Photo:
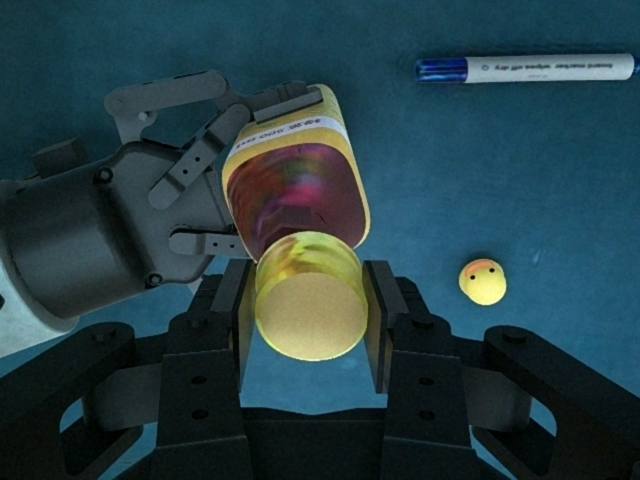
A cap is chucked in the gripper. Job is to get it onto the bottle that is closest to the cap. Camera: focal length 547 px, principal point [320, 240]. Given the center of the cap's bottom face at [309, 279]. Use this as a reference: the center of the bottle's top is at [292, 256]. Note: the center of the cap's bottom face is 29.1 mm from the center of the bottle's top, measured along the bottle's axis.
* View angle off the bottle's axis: 26 degrees
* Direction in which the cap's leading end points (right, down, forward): [-0.03, -0.40, 0.92]
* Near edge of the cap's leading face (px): [311, 229]
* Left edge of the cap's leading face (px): [255, 278]
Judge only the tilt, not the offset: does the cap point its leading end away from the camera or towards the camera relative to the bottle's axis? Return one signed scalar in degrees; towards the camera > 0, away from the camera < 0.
-1
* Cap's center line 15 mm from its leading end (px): [310, 303]
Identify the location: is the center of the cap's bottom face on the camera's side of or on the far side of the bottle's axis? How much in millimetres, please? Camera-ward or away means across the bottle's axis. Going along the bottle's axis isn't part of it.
7 mm to the camera's side
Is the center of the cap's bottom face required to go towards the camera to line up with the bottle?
No
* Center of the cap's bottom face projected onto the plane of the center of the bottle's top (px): [309, 240]
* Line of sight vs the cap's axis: 27 degrees
